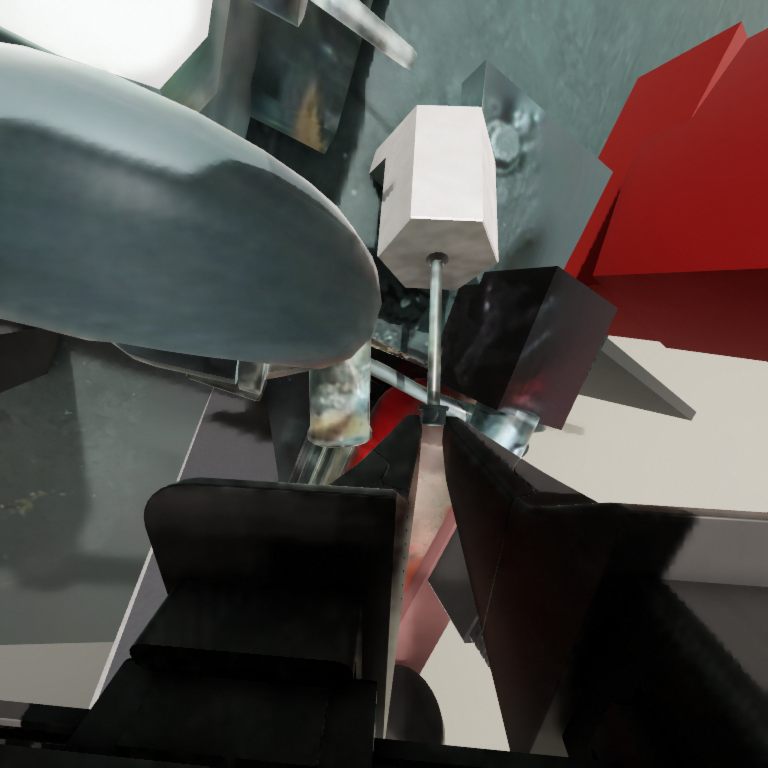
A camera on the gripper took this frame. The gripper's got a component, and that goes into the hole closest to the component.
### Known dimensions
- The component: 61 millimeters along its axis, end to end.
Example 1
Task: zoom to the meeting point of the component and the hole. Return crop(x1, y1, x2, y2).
crop(390, 230, 510, 350)
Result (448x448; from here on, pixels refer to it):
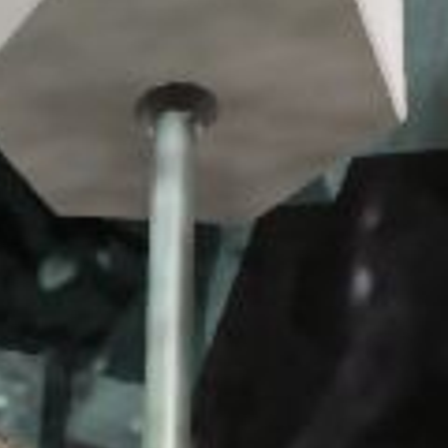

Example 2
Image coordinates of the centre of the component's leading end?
(174, 120)

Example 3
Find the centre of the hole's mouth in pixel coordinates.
(176, 111)

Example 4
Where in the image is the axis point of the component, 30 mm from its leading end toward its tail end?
(167, 404)

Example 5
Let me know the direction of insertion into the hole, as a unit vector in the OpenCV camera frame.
[0.07, -0.96, 0.26]

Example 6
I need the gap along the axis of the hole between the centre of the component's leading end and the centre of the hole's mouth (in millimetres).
1.2 mm

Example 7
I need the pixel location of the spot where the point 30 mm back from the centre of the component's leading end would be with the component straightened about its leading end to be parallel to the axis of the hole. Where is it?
(166, 395)

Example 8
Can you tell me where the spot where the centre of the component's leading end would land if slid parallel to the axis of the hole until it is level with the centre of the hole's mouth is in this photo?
(174, 110)

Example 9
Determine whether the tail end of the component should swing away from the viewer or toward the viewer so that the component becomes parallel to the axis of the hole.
toward

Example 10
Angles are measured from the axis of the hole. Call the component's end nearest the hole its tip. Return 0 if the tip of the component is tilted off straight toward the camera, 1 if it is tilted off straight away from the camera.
0
